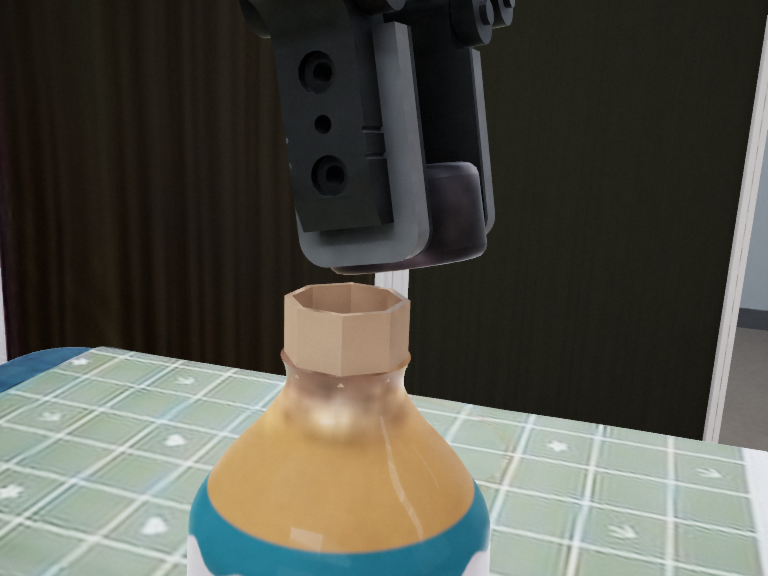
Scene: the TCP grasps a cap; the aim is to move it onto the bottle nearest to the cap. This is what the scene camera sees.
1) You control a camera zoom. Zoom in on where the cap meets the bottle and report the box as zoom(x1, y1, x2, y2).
zoom(160, 70, 590, 500)
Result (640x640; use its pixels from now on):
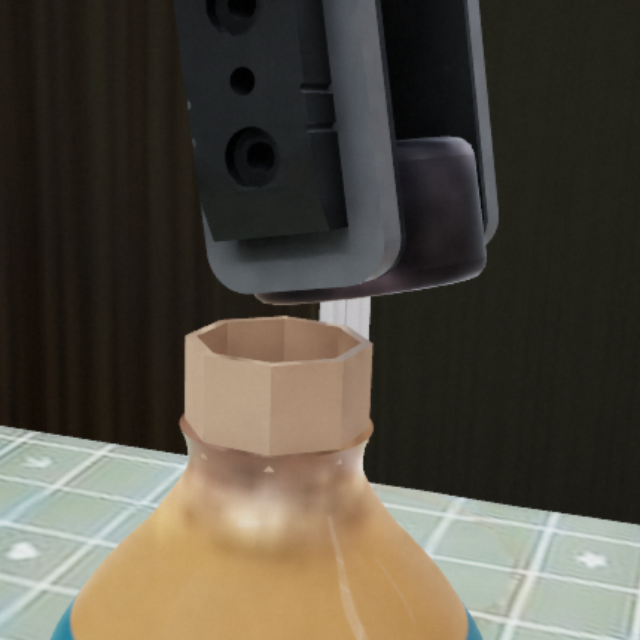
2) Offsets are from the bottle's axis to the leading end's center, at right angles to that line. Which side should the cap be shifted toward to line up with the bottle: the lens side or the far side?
the far side
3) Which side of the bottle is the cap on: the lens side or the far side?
the lens side
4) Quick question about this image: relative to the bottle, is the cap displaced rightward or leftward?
It's displaced rightward.
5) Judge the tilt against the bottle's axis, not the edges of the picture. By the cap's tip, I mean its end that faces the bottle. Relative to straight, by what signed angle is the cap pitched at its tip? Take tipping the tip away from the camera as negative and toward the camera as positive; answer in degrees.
+10°
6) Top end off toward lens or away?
away
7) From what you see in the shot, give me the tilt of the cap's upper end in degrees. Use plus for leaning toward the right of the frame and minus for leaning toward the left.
-10°
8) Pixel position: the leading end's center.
[371, 290]
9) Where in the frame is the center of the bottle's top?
[278, 339]
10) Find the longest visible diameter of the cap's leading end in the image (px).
234
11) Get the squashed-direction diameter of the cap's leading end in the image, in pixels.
15
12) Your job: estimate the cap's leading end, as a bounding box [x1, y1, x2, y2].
[255, 273, 487, 307]
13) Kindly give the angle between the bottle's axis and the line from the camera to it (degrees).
74
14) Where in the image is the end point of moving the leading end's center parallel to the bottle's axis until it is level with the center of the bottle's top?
[367, 353]
